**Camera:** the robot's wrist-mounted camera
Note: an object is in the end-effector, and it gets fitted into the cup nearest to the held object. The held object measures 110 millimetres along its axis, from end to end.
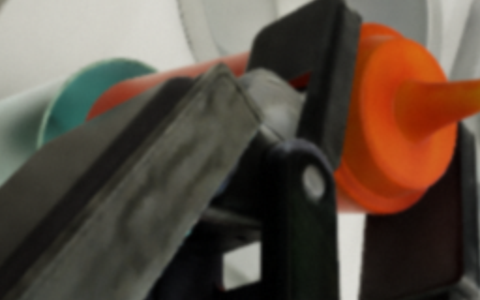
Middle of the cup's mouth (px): [123, 148]
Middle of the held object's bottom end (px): [138, 145]
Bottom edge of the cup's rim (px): [127, 240]
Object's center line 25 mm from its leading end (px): [195, 138]

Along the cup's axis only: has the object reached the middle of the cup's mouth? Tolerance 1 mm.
No
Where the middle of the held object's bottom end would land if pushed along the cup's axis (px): [129, 146]

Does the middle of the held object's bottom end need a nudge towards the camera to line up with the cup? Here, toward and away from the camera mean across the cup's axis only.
Yes

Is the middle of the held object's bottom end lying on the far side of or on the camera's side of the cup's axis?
Far side

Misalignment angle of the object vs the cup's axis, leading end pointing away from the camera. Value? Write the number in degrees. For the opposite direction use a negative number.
-1
